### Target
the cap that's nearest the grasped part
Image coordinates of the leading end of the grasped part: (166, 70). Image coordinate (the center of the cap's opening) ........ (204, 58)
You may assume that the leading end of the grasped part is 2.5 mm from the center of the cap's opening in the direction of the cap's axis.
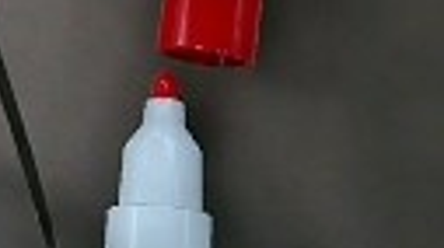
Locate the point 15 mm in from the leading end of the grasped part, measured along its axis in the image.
(162, 156)
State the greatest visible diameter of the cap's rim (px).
81
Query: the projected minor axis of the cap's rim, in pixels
13
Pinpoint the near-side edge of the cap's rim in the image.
(206, 51)
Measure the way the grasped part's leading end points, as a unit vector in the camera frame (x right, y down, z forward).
[0.07, -0.91, 0.42]
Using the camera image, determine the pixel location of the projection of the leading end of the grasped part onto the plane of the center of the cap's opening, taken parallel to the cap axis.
(168, 56)
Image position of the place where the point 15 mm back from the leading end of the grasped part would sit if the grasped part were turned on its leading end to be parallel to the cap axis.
(154, 157)
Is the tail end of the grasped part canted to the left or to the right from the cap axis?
right
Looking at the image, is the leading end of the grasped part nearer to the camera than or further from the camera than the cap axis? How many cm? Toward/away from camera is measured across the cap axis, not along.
Unclear from this view: probably between 0.10 cm further and 1.60 cm further. I'd look again from closer, or from another side.
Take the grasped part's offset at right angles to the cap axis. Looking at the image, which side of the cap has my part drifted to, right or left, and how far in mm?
Left, 6.2 mm
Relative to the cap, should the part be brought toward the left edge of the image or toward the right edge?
It should be brought toward the right edge.
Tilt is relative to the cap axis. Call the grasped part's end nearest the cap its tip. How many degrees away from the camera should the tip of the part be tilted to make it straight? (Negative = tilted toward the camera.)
-11°
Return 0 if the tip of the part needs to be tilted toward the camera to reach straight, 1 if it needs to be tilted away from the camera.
0
